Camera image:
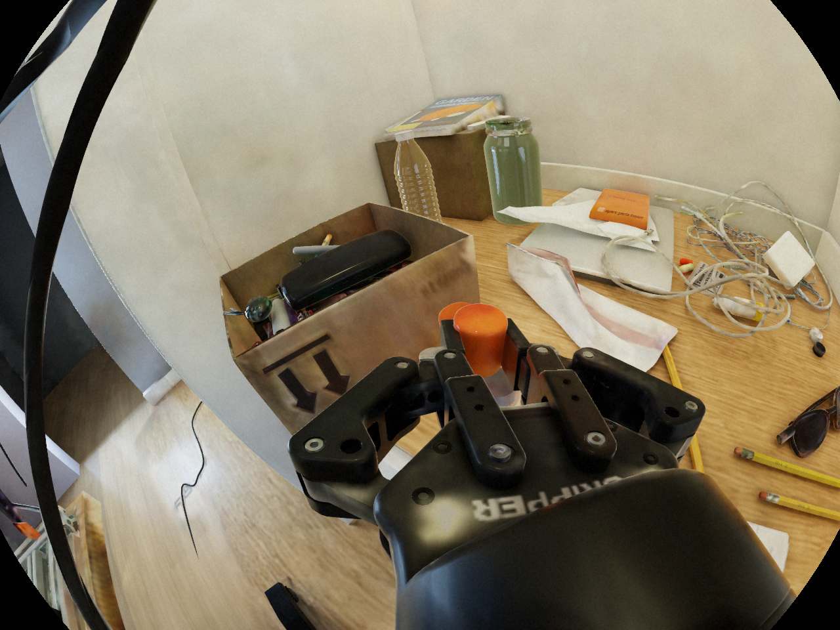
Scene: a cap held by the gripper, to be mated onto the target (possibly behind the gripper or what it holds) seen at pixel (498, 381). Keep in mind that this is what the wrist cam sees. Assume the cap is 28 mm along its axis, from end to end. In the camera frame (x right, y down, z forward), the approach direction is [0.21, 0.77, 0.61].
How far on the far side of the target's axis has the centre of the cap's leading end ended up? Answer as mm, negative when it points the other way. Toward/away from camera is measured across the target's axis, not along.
2.1
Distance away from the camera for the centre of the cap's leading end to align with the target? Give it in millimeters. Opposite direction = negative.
-2.1
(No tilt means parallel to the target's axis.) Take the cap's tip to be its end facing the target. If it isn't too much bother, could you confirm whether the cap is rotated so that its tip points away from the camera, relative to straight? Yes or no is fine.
No
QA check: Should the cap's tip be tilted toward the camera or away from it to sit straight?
The tip should be tilted 5° away from the camera.
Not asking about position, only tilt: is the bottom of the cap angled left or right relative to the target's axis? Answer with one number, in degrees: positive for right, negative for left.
-10
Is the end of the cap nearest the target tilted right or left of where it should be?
left
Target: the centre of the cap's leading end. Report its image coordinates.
x=476, y=360
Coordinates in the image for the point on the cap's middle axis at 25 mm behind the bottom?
x=481, y=321
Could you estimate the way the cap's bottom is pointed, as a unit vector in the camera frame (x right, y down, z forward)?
[0.02, 0.82, 0.57]
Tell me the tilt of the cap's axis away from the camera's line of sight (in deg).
48°
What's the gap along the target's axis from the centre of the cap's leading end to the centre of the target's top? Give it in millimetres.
17.2 mm
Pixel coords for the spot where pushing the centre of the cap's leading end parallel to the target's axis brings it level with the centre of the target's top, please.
x=479, y=380
